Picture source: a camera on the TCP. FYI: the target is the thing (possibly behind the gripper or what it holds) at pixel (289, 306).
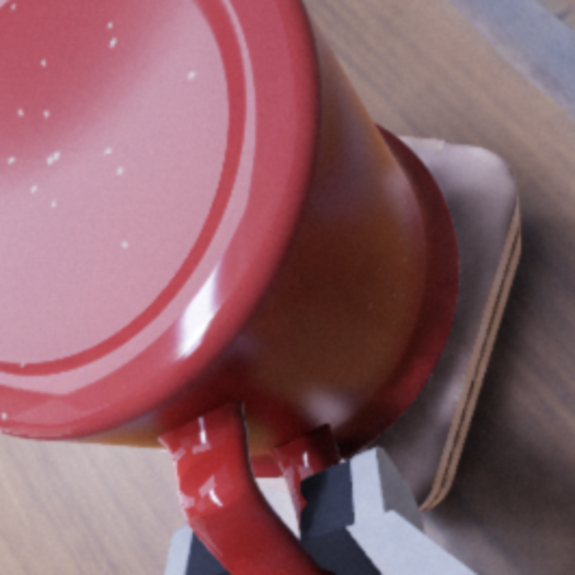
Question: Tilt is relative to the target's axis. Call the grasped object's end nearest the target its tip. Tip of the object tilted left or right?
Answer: Right
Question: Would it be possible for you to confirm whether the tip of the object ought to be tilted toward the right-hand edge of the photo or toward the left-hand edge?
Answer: It ought to be tilted toward the left-hand edge.
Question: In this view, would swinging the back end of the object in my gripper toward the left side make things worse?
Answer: Yes
